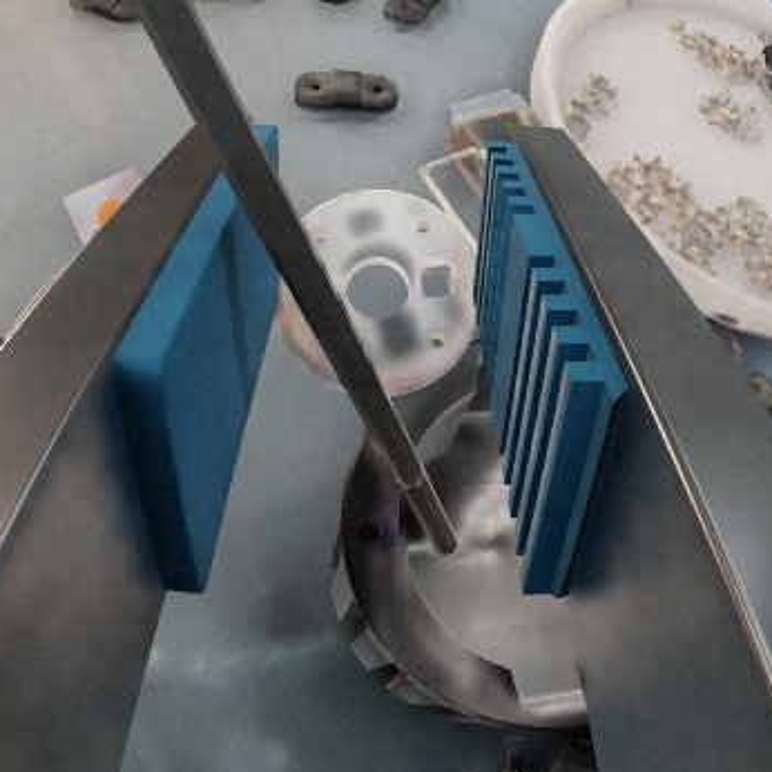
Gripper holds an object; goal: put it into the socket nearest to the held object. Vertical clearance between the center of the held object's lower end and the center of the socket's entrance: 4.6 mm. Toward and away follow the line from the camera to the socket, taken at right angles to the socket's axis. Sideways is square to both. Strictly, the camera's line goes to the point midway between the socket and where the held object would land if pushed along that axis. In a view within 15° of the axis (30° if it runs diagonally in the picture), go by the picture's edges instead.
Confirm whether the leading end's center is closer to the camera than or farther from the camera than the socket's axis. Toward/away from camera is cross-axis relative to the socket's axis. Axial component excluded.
farther
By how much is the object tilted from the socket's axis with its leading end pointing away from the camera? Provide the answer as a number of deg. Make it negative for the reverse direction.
15
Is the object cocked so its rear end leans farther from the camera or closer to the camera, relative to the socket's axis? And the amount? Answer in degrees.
closer, 15°
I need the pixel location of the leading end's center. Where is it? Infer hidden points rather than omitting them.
(377, 293)
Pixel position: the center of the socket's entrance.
(559, 518)
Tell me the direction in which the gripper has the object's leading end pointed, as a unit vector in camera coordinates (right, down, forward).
[-0.04, 0.37, 0.93]
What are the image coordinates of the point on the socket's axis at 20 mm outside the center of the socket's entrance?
(625, 466)
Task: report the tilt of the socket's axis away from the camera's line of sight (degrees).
23°
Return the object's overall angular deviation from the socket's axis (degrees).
16°
